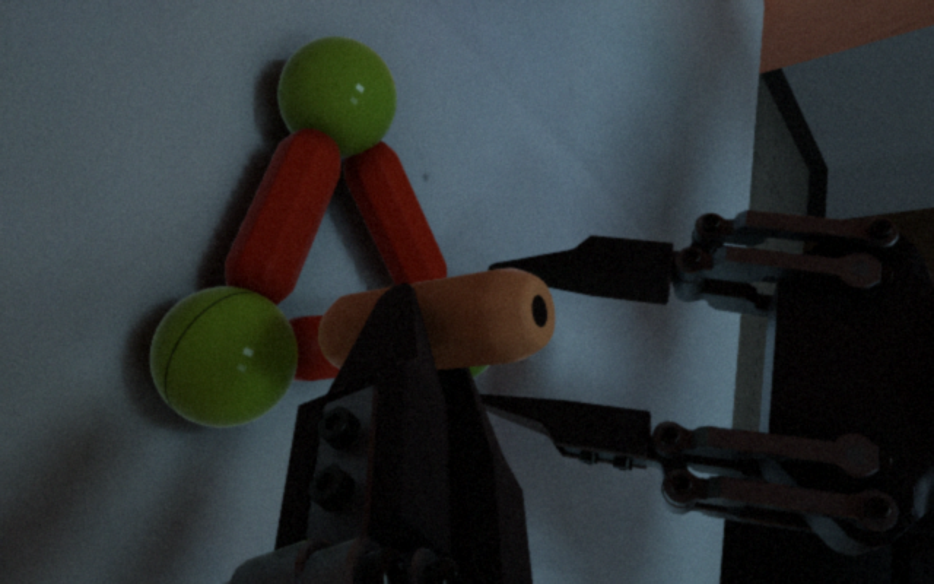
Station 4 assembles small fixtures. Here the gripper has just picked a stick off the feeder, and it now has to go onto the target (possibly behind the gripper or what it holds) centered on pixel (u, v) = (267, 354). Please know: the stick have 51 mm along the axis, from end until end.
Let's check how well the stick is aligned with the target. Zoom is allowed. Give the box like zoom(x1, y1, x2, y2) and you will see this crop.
zoom(210, 150, 620, 560)
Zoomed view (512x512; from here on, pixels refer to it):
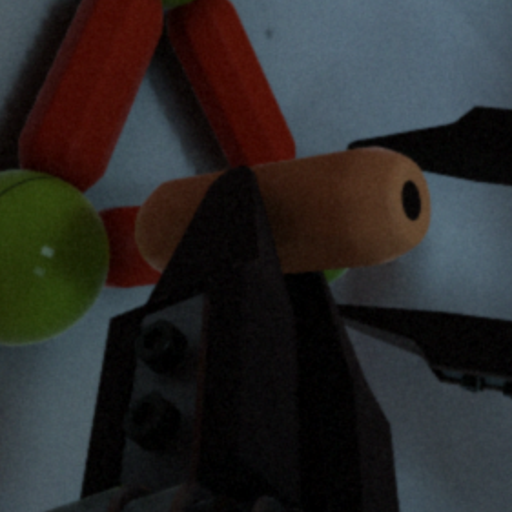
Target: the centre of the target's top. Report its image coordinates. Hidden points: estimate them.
(71, 255)
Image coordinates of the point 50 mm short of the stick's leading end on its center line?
(408, 201)
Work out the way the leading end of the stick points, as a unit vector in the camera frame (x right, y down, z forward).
[-0.84, 0.13, 0.54]
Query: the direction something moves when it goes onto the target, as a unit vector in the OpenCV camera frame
[-0.76, 0.08, 0.64]
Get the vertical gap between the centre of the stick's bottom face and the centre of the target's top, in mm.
18.5 mm
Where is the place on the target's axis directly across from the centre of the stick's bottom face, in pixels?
(134, 252)
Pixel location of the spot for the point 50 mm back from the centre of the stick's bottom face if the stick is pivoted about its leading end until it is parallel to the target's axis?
(387, 219)
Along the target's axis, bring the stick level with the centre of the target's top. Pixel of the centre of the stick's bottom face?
(95, 236)
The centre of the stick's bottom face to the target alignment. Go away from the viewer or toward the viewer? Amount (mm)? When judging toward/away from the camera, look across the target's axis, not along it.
Toward, 5.6 mm
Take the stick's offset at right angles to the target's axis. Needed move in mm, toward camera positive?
5.6 mm
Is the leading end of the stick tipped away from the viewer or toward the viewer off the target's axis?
Toward
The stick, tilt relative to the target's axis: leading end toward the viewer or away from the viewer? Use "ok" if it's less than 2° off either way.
Toward
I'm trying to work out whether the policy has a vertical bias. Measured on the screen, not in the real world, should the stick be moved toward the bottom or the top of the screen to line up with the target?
Bottom
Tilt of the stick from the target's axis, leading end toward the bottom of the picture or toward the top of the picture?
Down
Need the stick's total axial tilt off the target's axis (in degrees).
8°
